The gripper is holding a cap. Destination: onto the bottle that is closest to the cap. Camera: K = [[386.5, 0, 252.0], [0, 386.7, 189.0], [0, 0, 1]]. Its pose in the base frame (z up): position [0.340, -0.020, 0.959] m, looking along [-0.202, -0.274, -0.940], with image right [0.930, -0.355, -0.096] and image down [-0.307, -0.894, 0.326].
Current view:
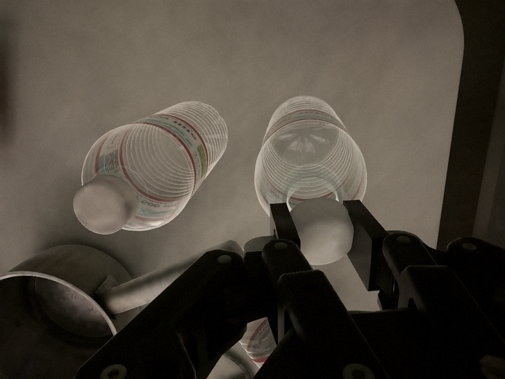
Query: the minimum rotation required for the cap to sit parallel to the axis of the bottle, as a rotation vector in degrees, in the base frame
[-16, -3, 0]
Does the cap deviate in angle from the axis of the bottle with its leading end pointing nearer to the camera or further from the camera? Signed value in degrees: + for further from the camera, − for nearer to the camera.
-15.5
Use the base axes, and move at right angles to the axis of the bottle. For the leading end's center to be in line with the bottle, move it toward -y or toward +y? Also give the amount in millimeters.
+y, 2.1 mm
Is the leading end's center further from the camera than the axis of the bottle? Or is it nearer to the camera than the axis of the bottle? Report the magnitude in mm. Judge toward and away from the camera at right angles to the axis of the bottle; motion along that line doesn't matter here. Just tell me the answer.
further, 2.0 mm
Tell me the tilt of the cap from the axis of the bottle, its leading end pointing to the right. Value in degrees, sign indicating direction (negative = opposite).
-5.9
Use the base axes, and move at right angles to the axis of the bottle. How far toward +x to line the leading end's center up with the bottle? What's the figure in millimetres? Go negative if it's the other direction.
-0.3
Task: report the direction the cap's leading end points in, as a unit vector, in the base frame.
[-0.05, 0.28, -0.96]
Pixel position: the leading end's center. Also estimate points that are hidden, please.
(317, 224)
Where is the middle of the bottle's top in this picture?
(312, 201)
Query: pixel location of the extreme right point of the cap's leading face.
(349, 217)
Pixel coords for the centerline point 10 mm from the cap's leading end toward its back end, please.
(321, 239)
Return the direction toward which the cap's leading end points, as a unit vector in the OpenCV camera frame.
[-0.06, -0.55, 0.83]
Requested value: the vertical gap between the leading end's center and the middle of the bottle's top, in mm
22.6 mm
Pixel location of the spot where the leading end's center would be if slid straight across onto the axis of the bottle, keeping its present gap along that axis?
(314, 220)
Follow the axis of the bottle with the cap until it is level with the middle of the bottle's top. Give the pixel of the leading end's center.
(314, 204)
